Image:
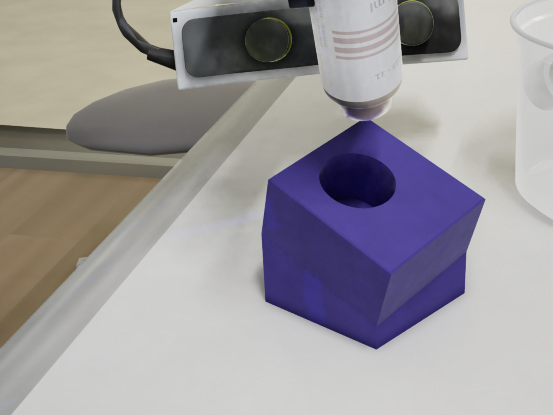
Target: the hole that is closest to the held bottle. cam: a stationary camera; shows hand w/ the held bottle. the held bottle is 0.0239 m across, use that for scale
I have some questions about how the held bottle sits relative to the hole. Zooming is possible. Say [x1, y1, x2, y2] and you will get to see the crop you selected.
[240, 10, 540, 310]
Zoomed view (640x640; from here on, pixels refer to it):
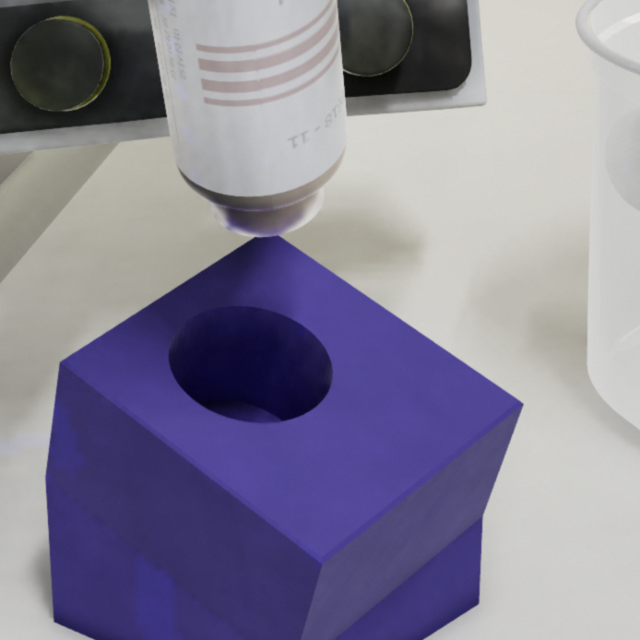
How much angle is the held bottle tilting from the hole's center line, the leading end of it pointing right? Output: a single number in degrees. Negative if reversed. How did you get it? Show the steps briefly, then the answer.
Leading end at (267, 198)
30 mm back along its center line: (245, 24)
If it were straight, that would be at (304, 20)
The difference has a component of 57.4 px left
At about 7.73 px/mm, that's 57.4 / 7.73 = 7.4 mm
Its back end leans asin(7.4 / 30) = 14° that way, so its leading end points right
So: 14
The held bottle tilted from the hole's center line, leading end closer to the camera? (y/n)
No
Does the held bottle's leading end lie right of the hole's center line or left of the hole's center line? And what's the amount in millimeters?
2.7 mm left
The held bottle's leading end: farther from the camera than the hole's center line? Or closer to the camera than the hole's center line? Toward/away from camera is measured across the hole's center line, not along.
Farther
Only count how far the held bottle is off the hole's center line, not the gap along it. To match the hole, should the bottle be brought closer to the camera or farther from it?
Closer
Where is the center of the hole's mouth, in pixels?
(250, 362)
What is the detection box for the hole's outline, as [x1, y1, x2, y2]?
[168, 306, 332, 423]
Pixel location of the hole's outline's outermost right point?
(332, 380)
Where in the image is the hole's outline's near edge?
(238, 420)
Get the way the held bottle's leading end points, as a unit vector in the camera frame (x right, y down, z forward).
[0.16, 0.67, 0.72]
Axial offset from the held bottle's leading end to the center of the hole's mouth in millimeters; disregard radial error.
28.3 mm
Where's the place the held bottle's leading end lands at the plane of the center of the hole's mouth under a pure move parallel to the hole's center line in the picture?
(236, 343)
